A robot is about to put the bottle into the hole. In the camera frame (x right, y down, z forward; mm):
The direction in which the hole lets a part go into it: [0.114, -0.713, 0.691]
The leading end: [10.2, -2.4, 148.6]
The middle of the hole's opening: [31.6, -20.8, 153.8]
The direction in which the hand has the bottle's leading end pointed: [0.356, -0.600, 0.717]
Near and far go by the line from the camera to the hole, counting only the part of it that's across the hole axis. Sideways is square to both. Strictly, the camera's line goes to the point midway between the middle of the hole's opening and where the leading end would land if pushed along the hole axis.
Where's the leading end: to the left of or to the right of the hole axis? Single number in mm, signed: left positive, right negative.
20
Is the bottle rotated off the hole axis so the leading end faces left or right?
Right
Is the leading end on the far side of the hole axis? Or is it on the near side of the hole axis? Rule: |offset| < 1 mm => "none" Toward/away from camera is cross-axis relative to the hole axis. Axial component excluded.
Far side
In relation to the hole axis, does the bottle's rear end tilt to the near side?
Yes
